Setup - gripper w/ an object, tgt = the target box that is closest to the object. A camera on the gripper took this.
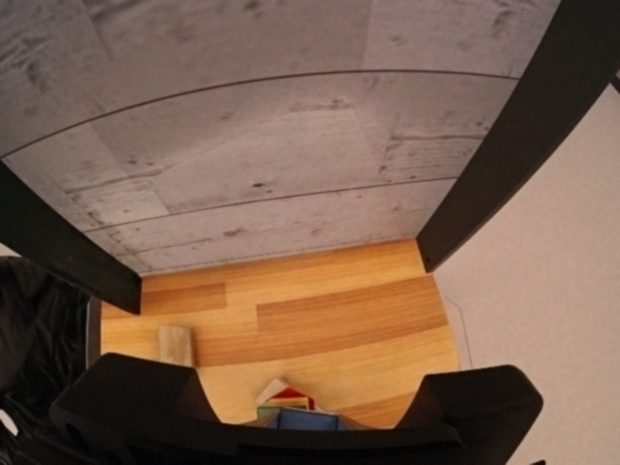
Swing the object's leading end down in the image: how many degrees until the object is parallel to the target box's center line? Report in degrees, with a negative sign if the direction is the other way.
-6
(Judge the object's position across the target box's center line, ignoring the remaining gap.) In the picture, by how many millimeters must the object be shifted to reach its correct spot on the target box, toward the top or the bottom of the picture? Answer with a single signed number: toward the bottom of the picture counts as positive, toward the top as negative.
-2.0 mm
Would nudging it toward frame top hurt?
No
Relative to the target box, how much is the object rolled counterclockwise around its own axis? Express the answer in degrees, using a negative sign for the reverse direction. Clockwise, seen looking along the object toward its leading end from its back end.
-12
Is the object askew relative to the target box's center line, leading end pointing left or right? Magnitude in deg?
0°
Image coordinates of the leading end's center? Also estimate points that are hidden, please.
(305, 435)
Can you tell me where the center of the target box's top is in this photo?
(282, 429)
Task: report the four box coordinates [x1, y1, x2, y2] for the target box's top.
[256, 405, 309, 452]
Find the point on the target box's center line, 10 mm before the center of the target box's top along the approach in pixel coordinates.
(281, 432)
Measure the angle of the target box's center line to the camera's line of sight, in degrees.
12
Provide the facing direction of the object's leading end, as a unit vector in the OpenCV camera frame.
[-0.01, 0.52, 0.86]
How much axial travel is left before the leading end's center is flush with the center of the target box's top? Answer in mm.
Can't tell exactly from nearly end-on: probably 0 to 18 mm. A side view would settle it.
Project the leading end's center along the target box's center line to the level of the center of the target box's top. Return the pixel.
(305, 433)
